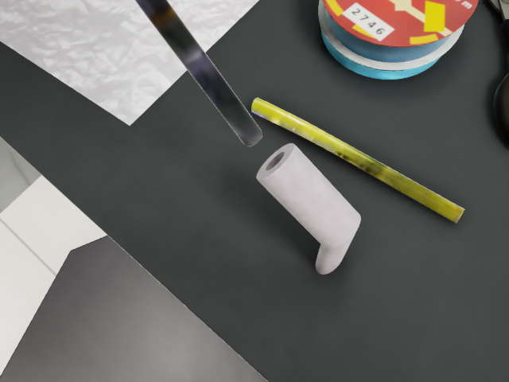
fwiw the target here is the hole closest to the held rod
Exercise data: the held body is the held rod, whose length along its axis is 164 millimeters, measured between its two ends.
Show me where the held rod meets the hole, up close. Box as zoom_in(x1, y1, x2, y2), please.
zoom_in(200, 70, 320, 190)
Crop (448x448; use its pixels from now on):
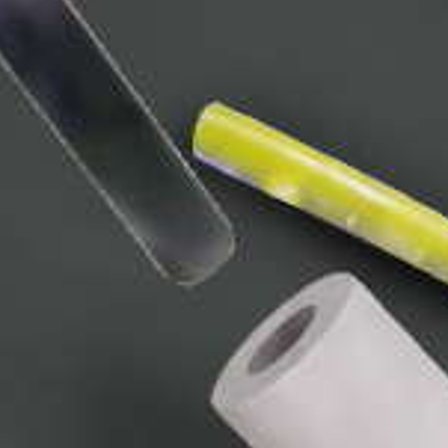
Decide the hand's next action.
Swing the held rod's rear end 7° left and 8° to the far side, pivoting on its leading end. Move the held rod 0.7 mm to the far side. Then push it straight in.
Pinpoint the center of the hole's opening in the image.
(281, 340)
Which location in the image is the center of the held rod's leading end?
(208, 265)
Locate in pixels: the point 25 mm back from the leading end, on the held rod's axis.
(46, 47)
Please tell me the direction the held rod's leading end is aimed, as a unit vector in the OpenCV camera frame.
[0.56, 0.71, 0.43]
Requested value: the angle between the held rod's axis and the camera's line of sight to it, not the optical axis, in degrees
70°
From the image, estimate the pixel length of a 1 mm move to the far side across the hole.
2.9
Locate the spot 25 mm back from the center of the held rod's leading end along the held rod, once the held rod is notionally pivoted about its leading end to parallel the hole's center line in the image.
(17, 66)
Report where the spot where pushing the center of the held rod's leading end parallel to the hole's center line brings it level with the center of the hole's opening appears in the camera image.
(282, 341)
